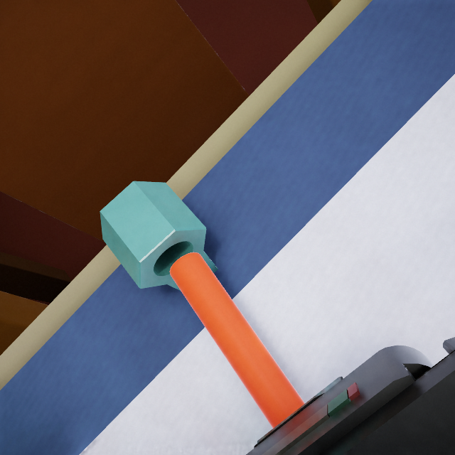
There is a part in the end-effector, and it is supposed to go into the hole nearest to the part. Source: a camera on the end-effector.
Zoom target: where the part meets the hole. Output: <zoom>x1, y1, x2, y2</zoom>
<zoom>100, 200, 280, 380</zoom>
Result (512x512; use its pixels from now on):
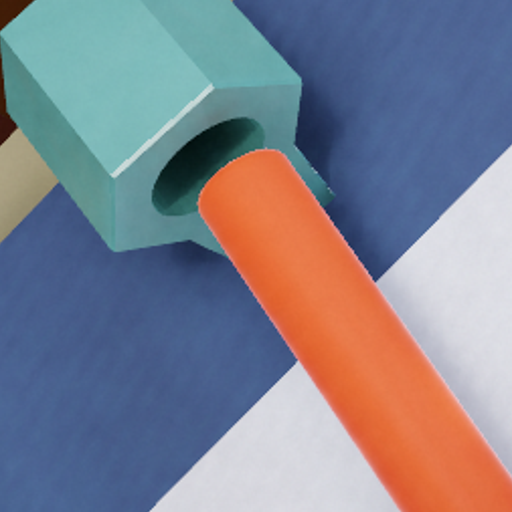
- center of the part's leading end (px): (238, 179)
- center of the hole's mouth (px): (209, 167)
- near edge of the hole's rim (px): (187, 142)
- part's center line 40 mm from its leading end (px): (423, 447)
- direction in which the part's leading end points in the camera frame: [-0.55, -0.72, 0.42]
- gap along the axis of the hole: 5.8 mm
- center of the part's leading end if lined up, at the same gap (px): (235, 199)
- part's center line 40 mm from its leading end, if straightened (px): (444, 425)
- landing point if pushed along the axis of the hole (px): (212, 147)

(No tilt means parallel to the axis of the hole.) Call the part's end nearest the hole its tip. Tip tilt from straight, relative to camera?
2.8° toward the camera.

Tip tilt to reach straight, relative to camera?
2.8° away from the camera.

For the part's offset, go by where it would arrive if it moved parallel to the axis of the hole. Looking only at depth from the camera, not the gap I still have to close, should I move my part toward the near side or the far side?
Toward the far side.

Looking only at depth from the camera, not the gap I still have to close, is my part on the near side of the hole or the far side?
It's on the near side.

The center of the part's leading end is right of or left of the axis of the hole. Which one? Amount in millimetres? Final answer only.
right, 1.9 mm

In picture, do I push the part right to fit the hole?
No

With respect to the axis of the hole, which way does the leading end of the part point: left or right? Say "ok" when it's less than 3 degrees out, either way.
right

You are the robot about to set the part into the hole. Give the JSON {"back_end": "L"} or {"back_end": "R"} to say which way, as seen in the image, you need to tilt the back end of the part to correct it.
{"back_end": "R"}
